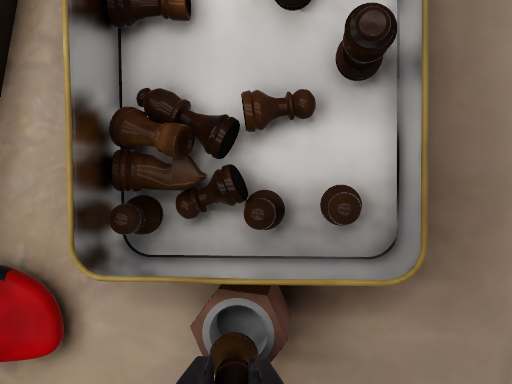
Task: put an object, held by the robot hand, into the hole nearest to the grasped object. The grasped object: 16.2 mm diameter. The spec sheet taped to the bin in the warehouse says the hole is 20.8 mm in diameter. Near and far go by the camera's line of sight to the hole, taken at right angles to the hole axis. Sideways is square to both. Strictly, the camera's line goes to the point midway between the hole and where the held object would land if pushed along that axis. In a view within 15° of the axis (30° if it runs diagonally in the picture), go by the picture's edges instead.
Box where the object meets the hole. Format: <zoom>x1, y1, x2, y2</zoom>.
<zoom>190, 234, 340, 384</zoom>
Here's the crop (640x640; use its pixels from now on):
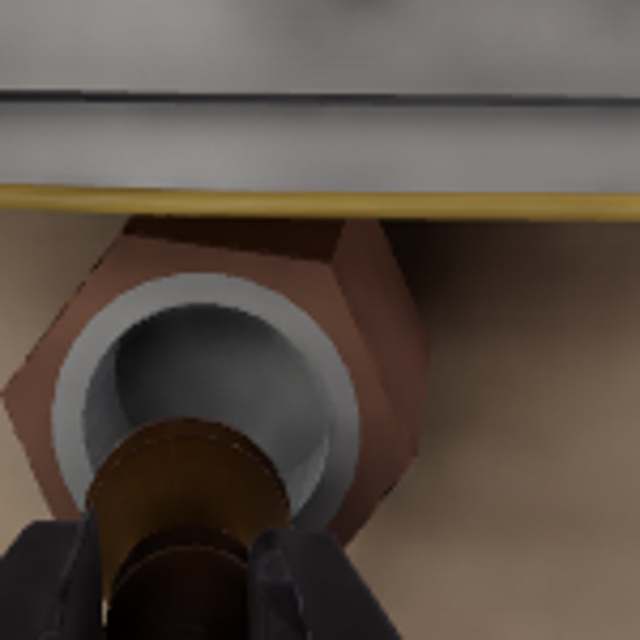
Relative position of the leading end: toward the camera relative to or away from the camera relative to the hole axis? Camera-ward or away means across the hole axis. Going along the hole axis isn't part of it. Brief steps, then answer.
Leading end at (186, 506), hole at (204, 426)
Gap along the axis ≈ 9.2 mm
Pushed straight in, it lands at (203, 466)
Its miss has a component of 36.6 px away from the camera
Scale that way ≈ 11.64 px/mm
Offset = 36.6 / 11.64 = 3.1 mm
Final answer: Away
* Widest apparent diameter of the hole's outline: 251 px
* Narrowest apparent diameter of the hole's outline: 240 px
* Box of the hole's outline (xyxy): [82, 303, 328, 549]
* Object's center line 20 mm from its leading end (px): (189, 613)
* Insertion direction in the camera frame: [0.11, -0.04, 0.99]
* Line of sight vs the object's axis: 21 deg
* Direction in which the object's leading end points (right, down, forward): [-0.05, -0.04, 1.00]
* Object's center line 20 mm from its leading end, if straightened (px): (142, 611)
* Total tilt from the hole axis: 9 deg
